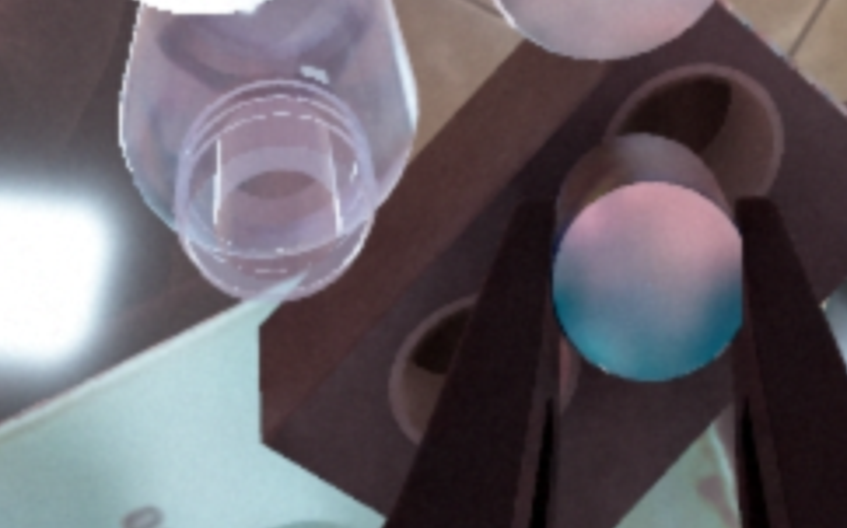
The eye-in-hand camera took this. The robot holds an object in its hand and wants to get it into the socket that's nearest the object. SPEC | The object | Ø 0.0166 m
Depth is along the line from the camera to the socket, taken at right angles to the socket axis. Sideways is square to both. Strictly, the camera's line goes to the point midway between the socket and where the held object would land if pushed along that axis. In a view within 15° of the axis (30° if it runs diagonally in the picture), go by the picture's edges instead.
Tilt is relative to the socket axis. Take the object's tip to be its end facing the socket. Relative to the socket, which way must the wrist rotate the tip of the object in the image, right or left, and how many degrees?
Left, 3 degrees
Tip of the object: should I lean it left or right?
Left.
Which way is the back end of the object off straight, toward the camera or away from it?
Toward the camera, by 20°.
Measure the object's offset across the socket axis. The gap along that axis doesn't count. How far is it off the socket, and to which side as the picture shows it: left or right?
7.8 mm to the left
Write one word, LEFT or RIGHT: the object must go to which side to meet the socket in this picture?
RIGHT
